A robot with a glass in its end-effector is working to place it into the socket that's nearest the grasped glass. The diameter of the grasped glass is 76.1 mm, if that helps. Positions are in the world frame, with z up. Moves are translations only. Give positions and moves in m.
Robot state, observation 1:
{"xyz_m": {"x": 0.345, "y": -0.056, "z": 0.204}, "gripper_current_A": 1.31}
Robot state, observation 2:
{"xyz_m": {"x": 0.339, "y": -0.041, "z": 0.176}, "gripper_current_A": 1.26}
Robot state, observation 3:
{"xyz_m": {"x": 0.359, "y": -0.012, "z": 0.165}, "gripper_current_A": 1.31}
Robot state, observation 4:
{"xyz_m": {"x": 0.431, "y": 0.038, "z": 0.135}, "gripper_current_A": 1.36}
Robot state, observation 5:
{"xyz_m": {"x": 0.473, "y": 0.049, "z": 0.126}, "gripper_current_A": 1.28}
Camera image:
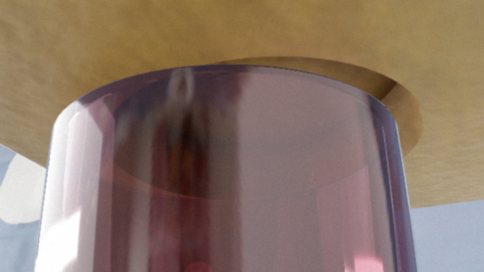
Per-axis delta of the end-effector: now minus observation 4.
{"x": 0.042, "y": 0.011, "z": -0.009}
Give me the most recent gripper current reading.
1.28 A
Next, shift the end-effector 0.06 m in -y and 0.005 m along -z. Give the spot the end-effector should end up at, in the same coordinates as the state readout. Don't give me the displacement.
{"x": 0.473, "y": -0.011, "z": 0.121}
